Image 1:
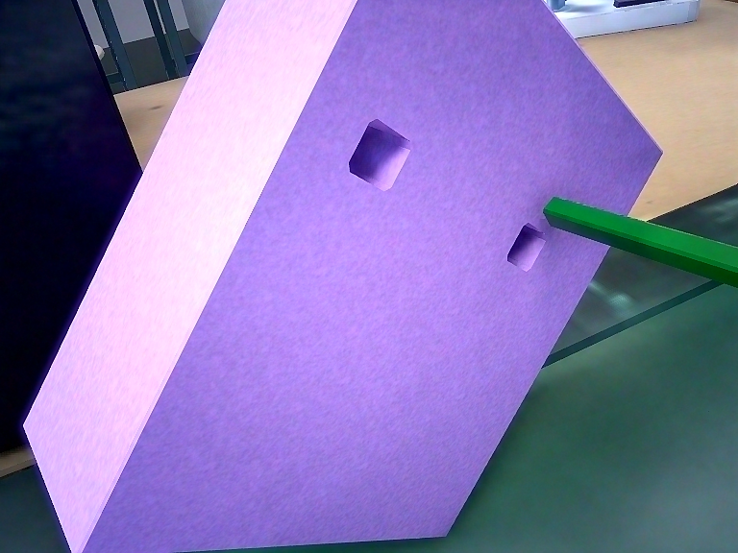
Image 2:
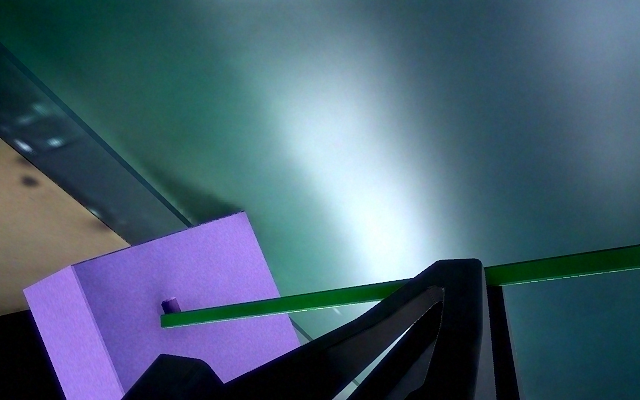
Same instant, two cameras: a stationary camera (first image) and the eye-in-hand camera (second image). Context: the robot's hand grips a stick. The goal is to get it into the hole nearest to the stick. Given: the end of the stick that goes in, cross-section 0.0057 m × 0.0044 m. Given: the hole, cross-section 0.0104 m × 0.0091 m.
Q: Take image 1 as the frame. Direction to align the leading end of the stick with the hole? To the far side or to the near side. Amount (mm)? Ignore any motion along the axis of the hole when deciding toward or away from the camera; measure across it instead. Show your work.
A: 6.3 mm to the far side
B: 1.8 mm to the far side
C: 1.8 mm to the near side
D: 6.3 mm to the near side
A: Image 1: leading end at [552, 211], hole at [527, 247]
Image 2: leading end at [164, 321], hole at [172, 310]
Let g be the gap along the axis, d the offset away from image 1's camera, and s the offset downward in image 1
s ≈ -9.0 mm
In image 1 it looks 1.3 mm out along the axis: 0.84 g + 0.54 d + 0.02 s = 1.3
In image 2 it looks 3.4 mm across the axis (down is positive): -0.98 d - 0.18 s = 3.4
Solving: g = 2.9 mm, d = -1.8 mm
=> B
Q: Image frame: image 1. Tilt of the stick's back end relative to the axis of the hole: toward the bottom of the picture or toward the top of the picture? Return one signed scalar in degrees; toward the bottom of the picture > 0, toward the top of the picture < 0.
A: -3
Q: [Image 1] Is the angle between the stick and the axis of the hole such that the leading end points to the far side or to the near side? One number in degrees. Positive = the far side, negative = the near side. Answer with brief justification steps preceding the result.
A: Leading end at [552, 211]
30 mm back along its center line: [687, 252]
If it were straight, that would be at [692, 267]
The difference has a component of 8.9 px to the near side
At about 2.27 px/mm, that's 8.9 / 2.27 = 3.9 mm
Its back end leans asin(3.9 / 30) = 7° that way, so its leading end points to the far side
=> 7
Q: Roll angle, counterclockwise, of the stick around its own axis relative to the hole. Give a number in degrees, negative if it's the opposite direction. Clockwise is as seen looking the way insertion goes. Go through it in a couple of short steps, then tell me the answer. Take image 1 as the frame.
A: Across its leading end, its midline runs from [546, 219] to [559, 203]
Matched to the hole, that would run from [547, 220] to [557, 201]
So it's rolled about 19° clockwise
=> -19
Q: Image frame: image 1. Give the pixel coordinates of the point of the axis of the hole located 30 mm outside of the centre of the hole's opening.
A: [656, 307]
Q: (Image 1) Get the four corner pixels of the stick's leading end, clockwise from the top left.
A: [554, 194], [564, 212], [551, 227], [540, 210]
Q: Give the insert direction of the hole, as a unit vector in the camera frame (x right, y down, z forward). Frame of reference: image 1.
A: [-0.60, -0.39, 0.70]
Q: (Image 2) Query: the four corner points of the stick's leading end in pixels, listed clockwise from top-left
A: [160, 314], [168, 314], [168, 327], [160, 328]
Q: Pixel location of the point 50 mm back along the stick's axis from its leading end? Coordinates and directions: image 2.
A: [251, 309]
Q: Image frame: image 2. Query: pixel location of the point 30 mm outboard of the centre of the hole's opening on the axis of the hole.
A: [218, 292]
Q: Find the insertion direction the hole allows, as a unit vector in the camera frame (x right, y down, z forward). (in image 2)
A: [-0.79, 0.35, 0.51]
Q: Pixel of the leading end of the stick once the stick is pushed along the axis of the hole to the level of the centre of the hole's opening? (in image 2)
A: [160, 322]
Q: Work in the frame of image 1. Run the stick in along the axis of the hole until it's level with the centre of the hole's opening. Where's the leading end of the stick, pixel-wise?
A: [541, 206]
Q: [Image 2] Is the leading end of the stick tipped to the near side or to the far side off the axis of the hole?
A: Far side
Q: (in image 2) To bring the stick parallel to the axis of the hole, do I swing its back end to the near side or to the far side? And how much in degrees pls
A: Far side, 2°
